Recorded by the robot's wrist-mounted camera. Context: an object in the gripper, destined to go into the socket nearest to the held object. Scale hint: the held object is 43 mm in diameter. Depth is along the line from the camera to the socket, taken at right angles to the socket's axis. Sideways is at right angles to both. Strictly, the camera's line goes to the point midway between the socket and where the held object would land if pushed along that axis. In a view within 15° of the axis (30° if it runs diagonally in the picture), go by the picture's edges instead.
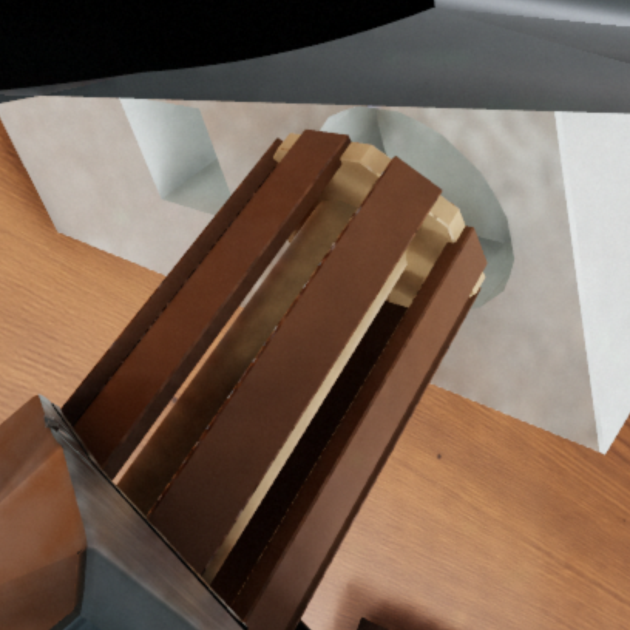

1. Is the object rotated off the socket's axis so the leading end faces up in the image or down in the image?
Up
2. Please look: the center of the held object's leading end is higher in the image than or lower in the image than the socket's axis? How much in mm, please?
3.1 mm higher
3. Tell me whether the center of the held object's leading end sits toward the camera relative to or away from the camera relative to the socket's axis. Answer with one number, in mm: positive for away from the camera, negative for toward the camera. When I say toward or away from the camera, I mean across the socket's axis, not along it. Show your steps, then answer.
Leading end at [370, 220], socket at [404, 212]
Gap along the axis ≈ 9.6 mm
Pushed straight in, it lands at [402, 191]
Its miss has a component of 13.9 px toward the camera
Scale that way ≈ 3.38 px/mm
Offset = 13.9 / 3.38 = 4.1 mm
Answer: -4.1
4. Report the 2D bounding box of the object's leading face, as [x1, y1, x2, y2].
[266, 127, 486, 301]
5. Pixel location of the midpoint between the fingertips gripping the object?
[135, 527]
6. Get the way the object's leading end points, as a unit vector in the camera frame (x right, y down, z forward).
[0.53, -0.69, 0.49]
